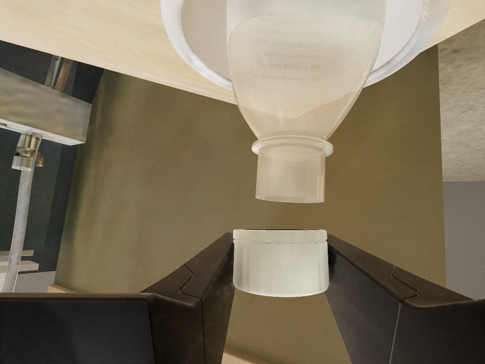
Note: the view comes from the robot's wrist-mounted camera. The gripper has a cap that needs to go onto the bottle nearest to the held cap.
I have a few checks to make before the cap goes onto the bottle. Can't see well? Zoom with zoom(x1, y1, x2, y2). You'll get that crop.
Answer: zoom(170, 140, 330, 300)
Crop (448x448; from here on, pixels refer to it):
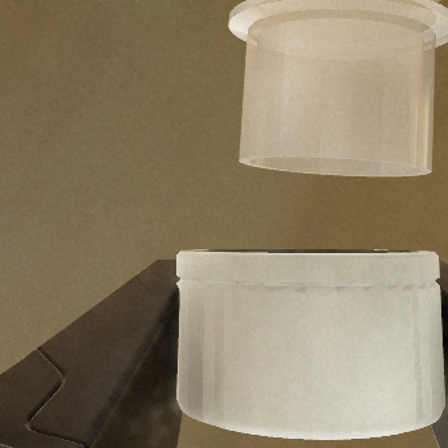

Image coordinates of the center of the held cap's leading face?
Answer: [304, 250]

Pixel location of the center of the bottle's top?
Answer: [333, 167]

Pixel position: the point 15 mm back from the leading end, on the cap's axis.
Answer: [306, 374]

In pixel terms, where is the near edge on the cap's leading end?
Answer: [302, 253]

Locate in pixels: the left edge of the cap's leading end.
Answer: [178, 250]

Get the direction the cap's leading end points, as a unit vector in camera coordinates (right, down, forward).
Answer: [0.00, -0.99, 0.15]

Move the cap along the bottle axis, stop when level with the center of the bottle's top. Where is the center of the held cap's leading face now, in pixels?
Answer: [309, 164]

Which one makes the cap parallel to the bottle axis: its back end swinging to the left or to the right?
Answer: left

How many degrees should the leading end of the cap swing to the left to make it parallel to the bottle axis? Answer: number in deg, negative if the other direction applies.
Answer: -4.2
